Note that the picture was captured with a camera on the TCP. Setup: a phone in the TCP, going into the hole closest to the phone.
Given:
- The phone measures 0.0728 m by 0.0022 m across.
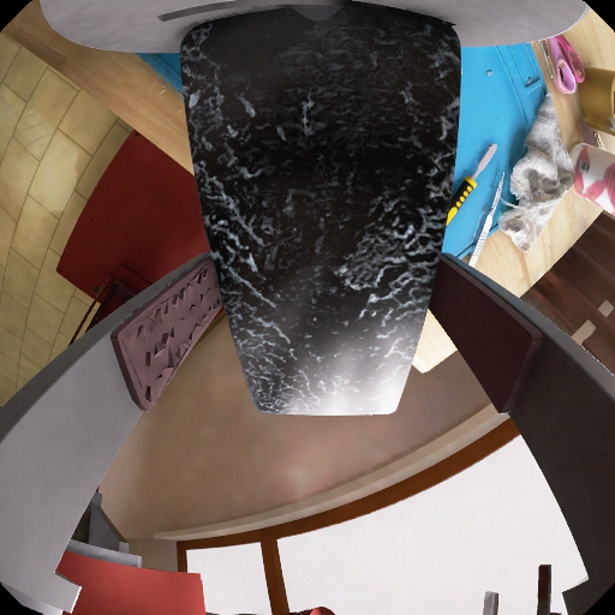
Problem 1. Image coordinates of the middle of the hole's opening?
(318, 1)
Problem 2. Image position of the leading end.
(318, 7)
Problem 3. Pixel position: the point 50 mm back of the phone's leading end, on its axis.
(324, 183)
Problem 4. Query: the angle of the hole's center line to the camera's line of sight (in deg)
67°
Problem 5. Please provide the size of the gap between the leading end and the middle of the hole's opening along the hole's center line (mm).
1.1 mm
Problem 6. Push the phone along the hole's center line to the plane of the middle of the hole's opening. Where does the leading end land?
(317, 3)
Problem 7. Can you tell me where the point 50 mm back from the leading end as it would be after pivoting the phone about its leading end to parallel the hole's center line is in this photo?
(324, 182)
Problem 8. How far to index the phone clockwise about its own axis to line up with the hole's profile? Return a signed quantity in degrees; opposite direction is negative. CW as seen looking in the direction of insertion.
13
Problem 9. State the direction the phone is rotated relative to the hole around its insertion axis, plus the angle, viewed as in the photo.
counterclockwise, 13°
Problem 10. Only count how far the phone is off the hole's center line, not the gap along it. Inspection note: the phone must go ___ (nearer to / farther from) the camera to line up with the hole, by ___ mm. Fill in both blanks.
Nearer to, 2.0 mm
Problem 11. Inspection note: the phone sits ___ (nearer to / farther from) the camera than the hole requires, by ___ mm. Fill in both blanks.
Farther from, 2.0 mm
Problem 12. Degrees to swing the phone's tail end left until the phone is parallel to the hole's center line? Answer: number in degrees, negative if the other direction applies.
0
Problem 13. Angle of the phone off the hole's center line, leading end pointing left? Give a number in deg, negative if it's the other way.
0
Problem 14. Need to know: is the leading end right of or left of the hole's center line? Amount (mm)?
Left, 0.2 mm
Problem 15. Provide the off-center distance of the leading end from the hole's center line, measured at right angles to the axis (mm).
2.0 mm
